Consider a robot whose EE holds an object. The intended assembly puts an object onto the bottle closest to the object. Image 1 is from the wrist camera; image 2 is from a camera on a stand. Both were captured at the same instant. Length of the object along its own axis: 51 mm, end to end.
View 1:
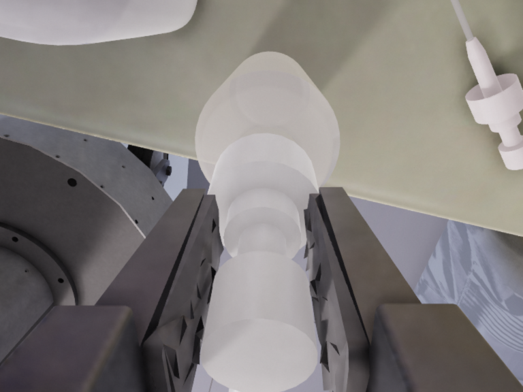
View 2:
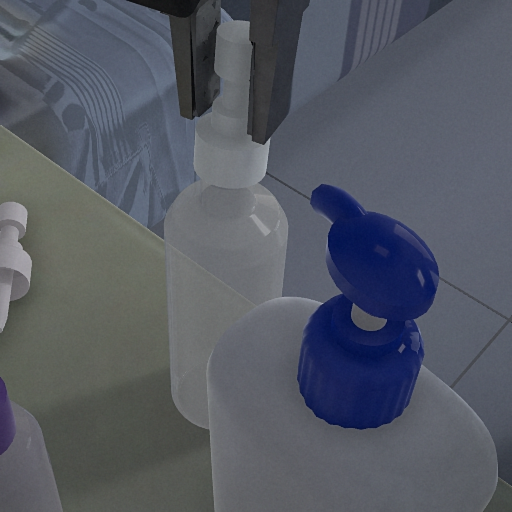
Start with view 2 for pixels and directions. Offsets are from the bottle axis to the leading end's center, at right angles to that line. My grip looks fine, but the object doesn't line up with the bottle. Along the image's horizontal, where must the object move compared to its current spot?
To the left of it.
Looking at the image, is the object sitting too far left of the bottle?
No
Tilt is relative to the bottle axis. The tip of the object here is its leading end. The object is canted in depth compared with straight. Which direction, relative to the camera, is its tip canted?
Toward the camera
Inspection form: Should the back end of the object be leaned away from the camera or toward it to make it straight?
The back end should be leaned 8° toward the camera.
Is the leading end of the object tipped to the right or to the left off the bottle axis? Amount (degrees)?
Left, 4 degrees
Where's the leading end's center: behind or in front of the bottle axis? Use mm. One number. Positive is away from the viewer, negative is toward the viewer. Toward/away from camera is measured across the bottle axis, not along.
0.3
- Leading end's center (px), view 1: (264, 179)
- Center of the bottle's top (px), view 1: (266, 158)
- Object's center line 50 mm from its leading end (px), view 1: (255, 364)
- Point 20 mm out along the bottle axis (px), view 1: (265, 185)
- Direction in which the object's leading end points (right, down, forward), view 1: [0.03, -0.54, 0.84]
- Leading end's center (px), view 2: (229, 167)
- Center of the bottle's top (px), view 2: (227, 199)
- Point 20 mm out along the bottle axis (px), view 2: (228, 156)
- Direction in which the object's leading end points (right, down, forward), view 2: [-0.12, 0.77, 0.63]
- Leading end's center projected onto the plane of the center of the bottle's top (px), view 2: (228, 199)
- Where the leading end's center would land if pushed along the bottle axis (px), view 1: (265, 160)
